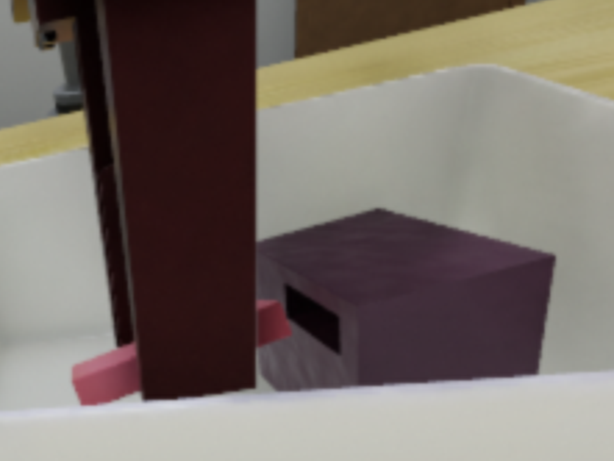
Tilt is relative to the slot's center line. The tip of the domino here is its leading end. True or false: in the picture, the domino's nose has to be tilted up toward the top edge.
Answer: False
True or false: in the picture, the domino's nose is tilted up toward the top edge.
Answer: True
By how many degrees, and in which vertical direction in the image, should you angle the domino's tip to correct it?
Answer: 6.3° down
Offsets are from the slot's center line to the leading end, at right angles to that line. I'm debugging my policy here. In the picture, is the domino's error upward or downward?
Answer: Upward
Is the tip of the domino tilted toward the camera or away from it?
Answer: toward
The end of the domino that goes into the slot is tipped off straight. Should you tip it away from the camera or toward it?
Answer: away
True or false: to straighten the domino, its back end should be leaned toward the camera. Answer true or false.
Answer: true
